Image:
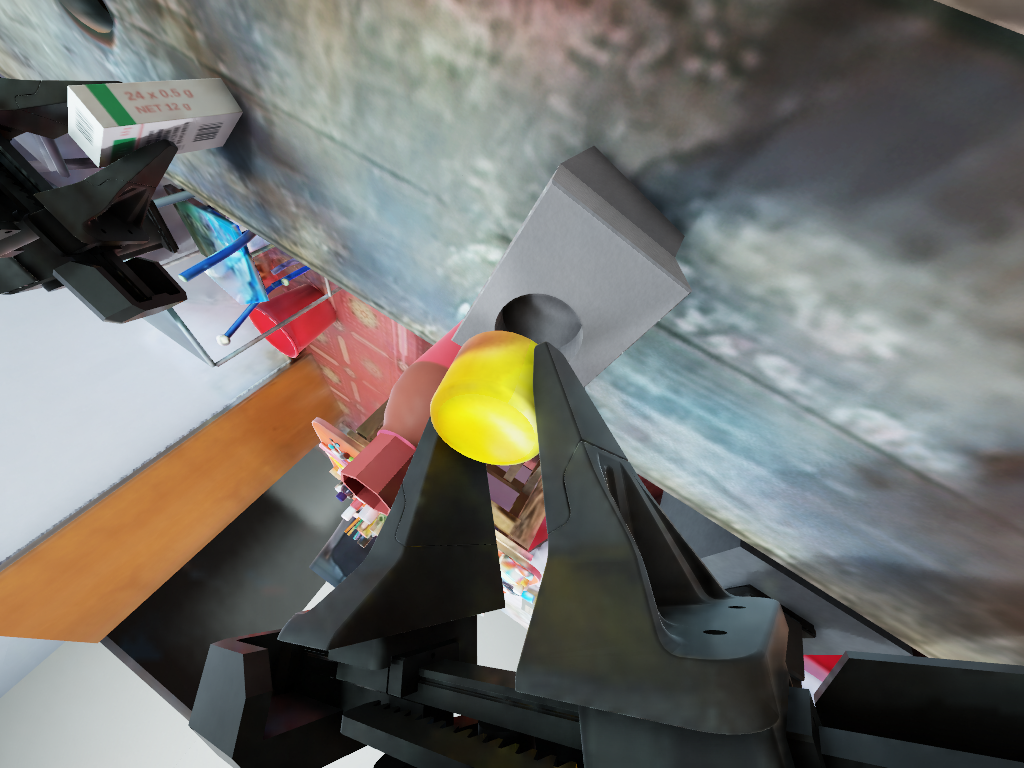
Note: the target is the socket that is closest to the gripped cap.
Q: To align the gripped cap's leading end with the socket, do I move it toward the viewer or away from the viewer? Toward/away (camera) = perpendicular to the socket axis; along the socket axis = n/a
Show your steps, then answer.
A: Leading end at [507, 371], socket at [537, 335]
Gap along the axis ≈ 28.2 mm
Pushed straight in, it lands at [521, 328]
Its miss has a component of 2.1 px toward the viewer
Scale that way ≈ 2.18 px/mm
Offset = 2.1 / 2.18 = 1.0 mm
Answer: Away

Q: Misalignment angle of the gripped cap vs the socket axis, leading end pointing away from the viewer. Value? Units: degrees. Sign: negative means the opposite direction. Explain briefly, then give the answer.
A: Leading end at [507, 371]
20 mm back along its center line: [491, 414]
If it were straight, that would be at [494, 412]
The difference has a component of 2.6 px away from the viewer
At about 2.4 px/mm, that's 2.6 / 2.4 = 1.1 mm
Its back end leans asin(1.1 / 20) = 3° that way, so its leading end points toward the viewer
Answer: -3

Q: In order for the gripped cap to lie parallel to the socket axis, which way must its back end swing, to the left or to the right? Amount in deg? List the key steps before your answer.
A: Leading end at [507, 371]
20 mm back along its center line: [491, 414]
If it were straight, that would be at [494, 412]
The difference has a component of 2.4 px to the left
At about 3.46 px/mm, that's 2.4 / 3.46 = 0.7 mm
Its back end leans asin(0.7 / 20) = 2° that way, so its leading end points to the right
Answer: 2° right
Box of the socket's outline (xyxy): [494, 293, 582, 370]
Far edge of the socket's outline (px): [527, 368]
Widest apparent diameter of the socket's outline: 89 px
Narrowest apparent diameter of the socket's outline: 76 px
